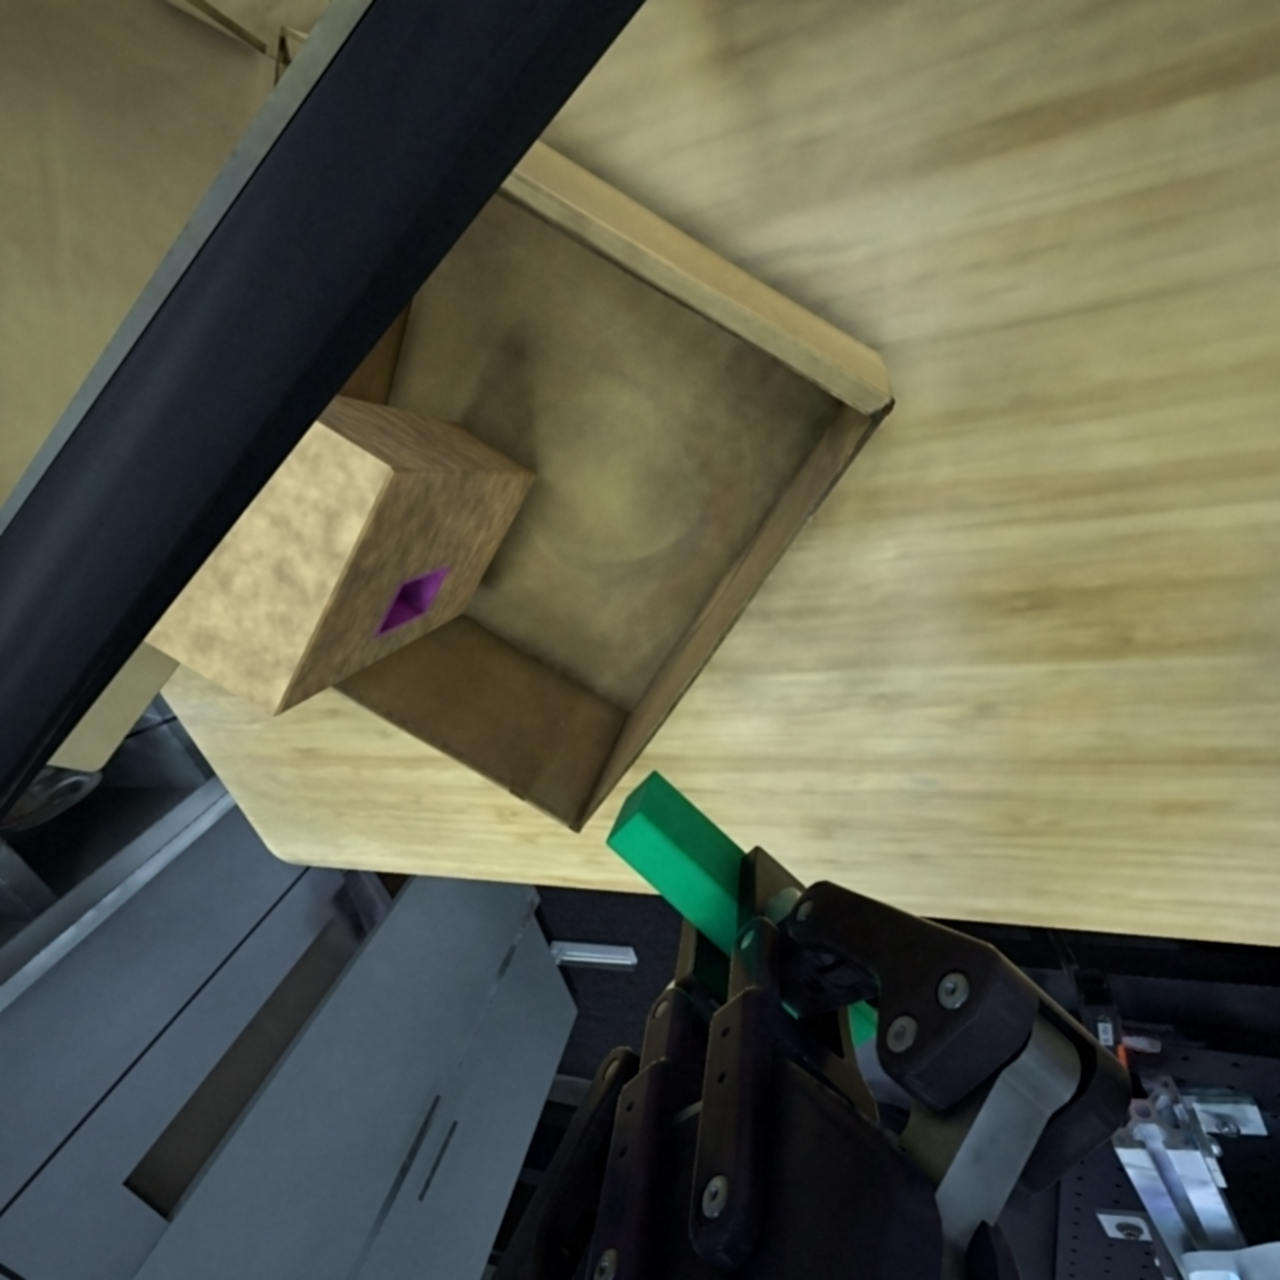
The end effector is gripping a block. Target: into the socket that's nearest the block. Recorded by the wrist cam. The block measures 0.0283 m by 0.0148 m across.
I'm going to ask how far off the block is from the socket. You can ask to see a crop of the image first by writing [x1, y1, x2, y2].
[100, 310, 880, 1090]
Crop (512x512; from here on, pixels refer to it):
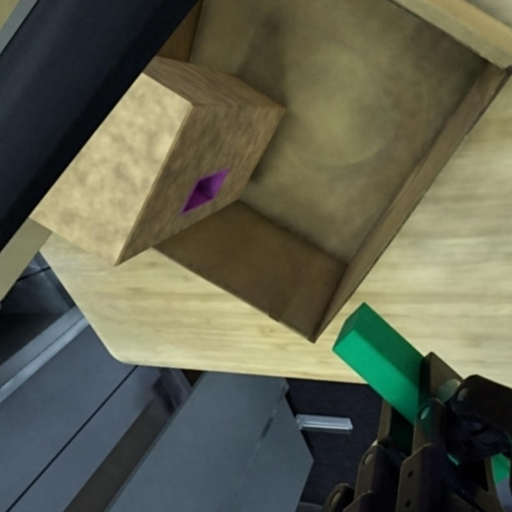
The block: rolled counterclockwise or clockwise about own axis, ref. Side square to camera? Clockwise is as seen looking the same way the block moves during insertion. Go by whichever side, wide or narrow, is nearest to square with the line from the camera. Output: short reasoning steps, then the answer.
Across its leading end, its midline runs from [338, 334] to [359, 313]
Square to the camera, that would run from [337, 336] to [359, 311]
So it's rolled about 28° counterclockwise
Final answer: Counterclockwise
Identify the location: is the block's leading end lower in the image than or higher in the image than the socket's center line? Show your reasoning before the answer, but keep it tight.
Leading end at [348, 324], socket at [206, 190]
Gap along the axis ≈ 85.3 mm
Pushed straight in, it lands at [184, 224]
Its miss has a component of 41.2 px down in the image
Scale that way ≈ 2.3 px/mm
Offset = 41.2 / 2.3 = 17.9 mm
Final answer: Lower
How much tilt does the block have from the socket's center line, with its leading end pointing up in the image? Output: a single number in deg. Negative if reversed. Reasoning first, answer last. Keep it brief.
Leading end at [348, 324]
50 mm back along its center line: [430, 398]
If it were straight, that would be at [441, 380]
The difference has a component of 21.8 px down in the image
At about 2.27 px/mm, that's 21.8 / 2.27 = 9.6 mm
Its tail end leans asin(9.6 / 50) = 11° that way, so its leading end points up in the image
Final answer: 11
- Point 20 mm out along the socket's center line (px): [245, 213]
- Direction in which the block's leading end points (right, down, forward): [-0.74, -0.68, -0.01]
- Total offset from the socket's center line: 18.1 mm
